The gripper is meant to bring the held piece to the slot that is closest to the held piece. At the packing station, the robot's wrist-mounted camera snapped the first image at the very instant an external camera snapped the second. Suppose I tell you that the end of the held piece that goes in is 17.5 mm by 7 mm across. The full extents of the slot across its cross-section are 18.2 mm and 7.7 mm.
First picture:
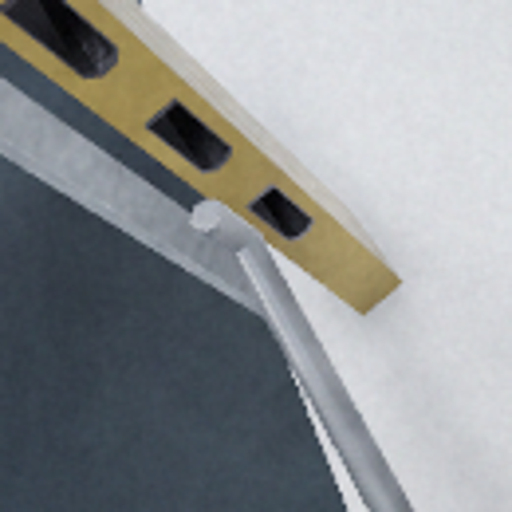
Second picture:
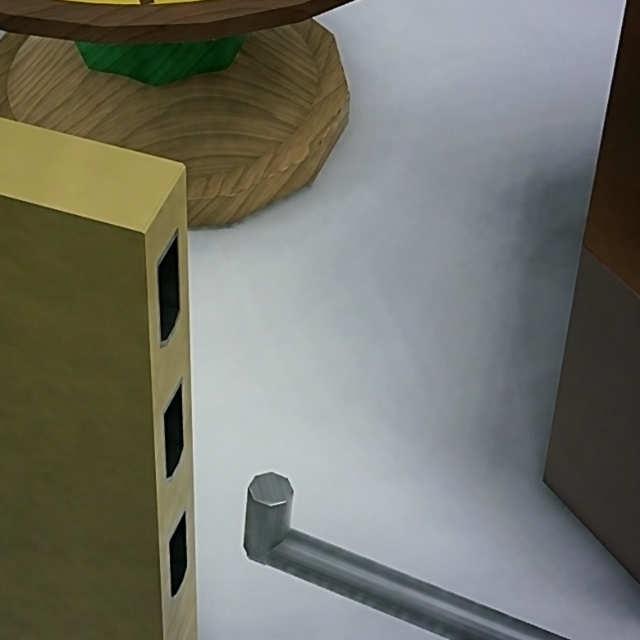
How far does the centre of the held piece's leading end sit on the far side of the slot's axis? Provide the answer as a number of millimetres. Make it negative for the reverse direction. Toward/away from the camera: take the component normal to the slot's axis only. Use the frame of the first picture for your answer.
9
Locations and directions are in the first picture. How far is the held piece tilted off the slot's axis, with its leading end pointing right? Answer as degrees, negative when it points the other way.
3
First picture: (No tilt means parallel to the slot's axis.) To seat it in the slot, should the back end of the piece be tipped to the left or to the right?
right
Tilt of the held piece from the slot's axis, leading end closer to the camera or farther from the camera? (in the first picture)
Closer
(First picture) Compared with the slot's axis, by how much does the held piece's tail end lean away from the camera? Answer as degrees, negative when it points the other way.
4
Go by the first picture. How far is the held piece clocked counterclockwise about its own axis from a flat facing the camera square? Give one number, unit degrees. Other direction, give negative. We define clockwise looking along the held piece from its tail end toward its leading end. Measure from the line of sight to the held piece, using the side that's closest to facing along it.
18
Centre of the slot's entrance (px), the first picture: [192, 139]
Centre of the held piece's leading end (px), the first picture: [224, 221]
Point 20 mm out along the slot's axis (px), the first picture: [231, 199]
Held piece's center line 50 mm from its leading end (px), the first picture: [325, 407]
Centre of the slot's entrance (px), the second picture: [174, 434]
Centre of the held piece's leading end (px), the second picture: [248, 513]
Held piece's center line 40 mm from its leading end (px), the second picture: [473, 603]
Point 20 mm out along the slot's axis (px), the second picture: [285, 467]
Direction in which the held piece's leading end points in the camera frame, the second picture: [-0.89, -0.33, 0.31]
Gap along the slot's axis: 16 mm
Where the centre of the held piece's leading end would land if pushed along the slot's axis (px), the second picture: [162, 487]
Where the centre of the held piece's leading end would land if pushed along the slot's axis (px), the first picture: [195, 175]
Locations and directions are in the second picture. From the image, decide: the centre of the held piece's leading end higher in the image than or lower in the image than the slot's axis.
Lower
